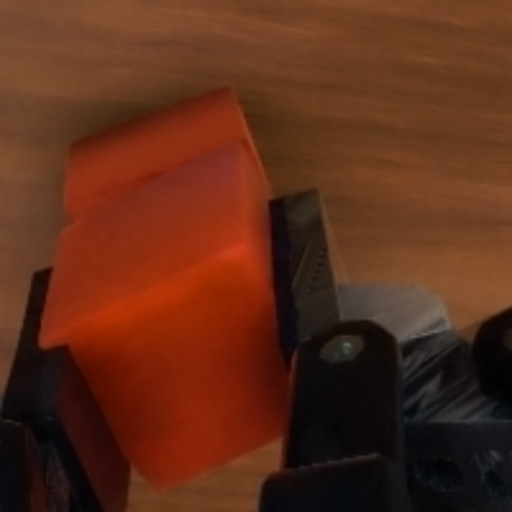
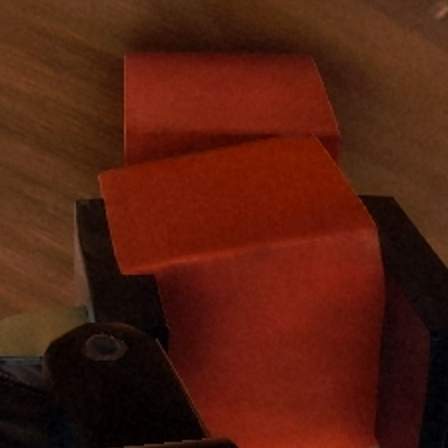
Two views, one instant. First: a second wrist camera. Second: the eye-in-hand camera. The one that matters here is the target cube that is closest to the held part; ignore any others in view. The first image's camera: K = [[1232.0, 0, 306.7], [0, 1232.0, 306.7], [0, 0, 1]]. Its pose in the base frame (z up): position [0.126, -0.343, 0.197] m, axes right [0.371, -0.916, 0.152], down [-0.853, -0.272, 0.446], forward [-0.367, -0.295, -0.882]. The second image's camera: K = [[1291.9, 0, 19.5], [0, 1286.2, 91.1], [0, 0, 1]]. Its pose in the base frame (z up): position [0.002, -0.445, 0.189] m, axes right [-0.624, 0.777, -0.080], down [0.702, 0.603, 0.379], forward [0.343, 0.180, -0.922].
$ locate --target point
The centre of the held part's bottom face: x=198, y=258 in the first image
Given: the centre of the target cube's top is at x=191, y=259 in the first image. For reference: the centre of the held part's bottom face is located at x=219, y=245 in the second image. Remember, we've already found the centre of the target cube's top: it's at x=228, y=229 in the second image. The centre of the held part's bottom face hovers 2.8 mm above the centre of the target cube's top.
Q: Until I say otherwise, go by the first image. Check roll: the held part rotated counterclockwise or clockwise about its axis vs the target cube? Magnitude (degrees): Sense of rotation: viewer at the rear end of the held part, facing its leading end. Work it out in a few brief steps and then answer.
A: Across its leading end, its midline runs from x=113, y=300 to x=286, y=215
Matched to the target cube, that would run from x=105, y=287 to x=293, y=229
So it's rolled about 10° counterclockwise
So: 10° counterclockwise

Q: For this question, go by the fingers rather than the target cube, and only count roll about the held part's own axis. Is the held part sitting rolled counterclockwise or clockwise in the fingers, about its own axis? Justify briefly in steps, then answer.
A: Across its leading end, its midline runs from x=113, y=300 to x=286, y=215
Square in the fingers, that would run from x=104, y=286 to x=293, y=231
So it's rolled about 11° counterclockwise
So: counterclockwise

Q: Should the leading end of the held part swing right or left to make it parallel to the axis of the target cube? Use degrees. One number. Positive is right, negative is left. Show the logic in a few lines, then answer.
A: Leading end at x=198, y=258
30 mm back along its center line: x=198, y=379
If it were straight, that would be at x=216, y=357
The difference has a component of 21.0 px left
At about 8.02 px/mm, that's 21.0 / 8.02 = 2.6 mm
Its rear end leans asin(2.6 / 30) = 5° that way, so its leading end points right
So: -5

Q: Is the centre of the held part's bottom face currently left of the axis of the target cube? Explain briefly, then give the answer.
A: Leading end at x=198, y=258, target cube at x=191, y=259
Gap along the axis ≈ 2.8 mm
Pushed straight on, it lands at x=197, y=251
Its miss has a component of 7.1 px right
Scale that way ≈ 6.76 px/mm
Offset = 7.1 / 6.76 = 1.1 mm
So: no

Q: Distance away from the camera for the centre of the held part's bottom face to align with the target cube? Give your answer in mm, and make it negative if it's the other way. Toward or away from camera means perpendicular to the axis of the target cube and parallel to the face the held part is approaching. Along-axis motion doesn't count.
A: +1.3

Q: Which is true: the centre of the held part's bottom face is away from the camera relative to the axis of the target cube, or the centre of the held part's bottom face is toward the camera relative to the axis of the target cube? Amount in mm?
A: 1.3 mm toward

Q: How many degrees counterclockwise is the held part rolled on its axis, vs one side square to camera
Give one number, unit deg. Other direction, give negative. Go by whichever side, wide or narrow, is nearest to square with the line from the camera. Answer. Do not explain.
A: +30
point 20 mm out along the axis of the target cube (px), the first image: x=201, y=321
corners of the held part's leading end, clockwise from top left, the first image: x=59, y=227, x=238, y=135, x=330, y=288, x=162, y=368
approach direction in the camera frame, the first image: [-0.15, -0.45, 0.88]
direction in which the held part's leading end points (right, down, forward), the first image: [-0.08, -0.54, 0.84]
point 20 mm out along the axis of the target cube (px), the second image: x=239, y=306
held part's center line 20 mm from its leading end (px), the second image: x=247, y=315
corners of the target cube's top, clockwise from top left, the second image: x=123, y=129, x=342, y=132, x=327, y=324, x=121, y=319
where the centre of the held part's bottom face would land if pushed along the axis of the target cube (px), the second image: x=218, y=235
